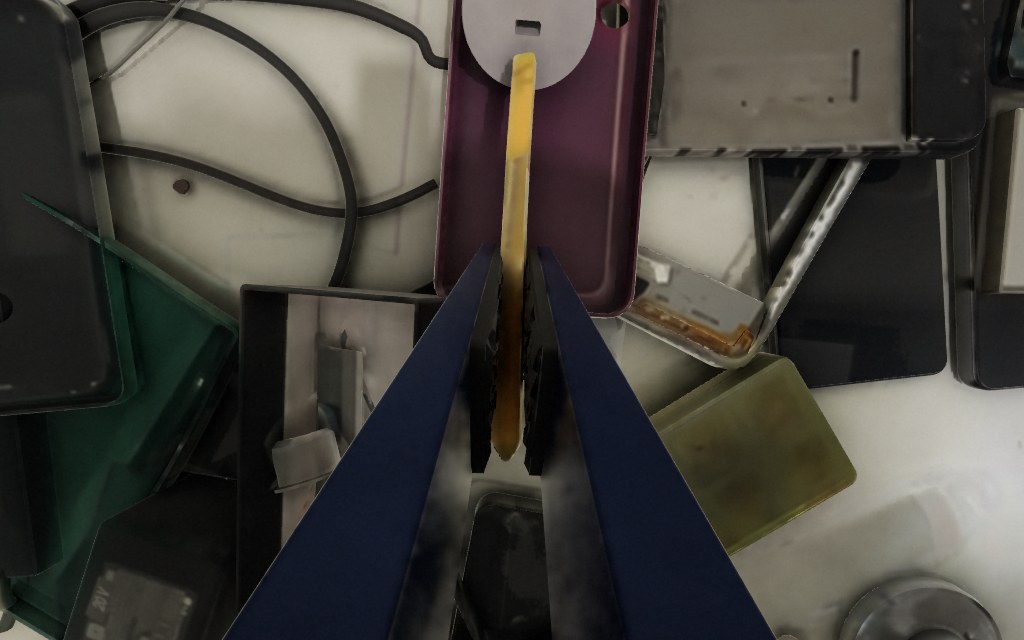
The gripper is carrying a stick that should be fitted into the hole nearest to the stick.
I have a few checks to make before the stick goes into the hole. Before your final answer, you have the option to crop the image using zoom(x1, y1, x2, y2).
zoom(440, 0, 620, 180)
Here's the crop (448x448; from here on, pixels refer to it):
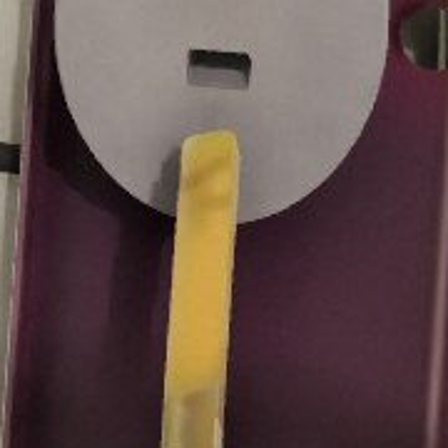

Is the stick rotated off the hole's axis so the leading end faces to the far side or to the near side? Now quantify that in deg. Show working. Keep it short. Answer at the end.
If it were straight, the stick would be seen about 36° from end-on
It's seen about 38° from end-on
Its rear end leans 38 - 36 = 2° to the far side, so its leading end points to the near side
Final answer: 2° to the near side

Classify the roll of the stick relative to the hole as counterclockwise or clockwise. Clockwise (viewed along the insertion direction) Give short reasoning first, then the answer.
Across its leading end, its midline runs from (184,148) to (237,135)
Matched to the hole, that would run from (183,140) to (238,143)
So it's rolled about 17° counterclockwise
Final answer: Counterclockwise

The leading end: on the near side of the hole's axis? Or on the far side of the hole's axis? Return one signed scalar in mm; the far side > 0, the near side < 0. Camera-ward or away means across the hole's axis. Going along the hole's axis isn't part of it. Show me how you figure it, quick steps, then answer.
Leading end at (211,141), hole at (218,70)
Gap along the axis ≈ 4.7 mm
Pushed straight in, it lands at (213,111)
Its miss has a component of 41.1 px to the far side
Scale that way ≈ 9.7 px/mm
Offset = 41.1 / 9.7 = 4.2 mm
Final answer: 4.2

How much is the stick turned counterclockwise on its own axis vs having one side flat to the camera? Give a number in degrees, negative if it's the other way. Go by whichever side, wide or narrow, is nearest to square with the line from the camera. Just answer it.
17

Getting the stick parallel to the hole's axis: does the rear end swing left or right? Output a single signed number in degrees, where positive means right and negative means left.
-1

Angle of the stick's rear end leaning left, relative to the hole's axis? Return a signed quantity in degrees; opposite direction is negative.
-1

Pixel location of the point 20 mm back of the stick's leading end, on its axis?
(203,285)

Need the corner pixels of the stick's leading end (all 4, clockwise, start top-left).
(181,136), (235,122), (240,147), (187,160)

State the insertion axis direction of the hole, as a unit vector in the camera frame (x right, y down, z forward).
[0.07, -0.97, 0.22]

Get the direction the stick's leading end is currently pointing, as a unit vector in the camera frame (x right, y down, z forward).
[0.05, -0.98, 0.20]

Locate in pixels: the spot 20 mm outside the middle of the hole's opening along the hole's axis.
(208,210)

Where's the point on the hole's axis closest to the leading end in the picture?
(216,102)

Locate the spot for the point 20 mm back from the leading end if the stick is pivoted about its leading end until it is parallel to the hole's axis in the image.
(200,280)
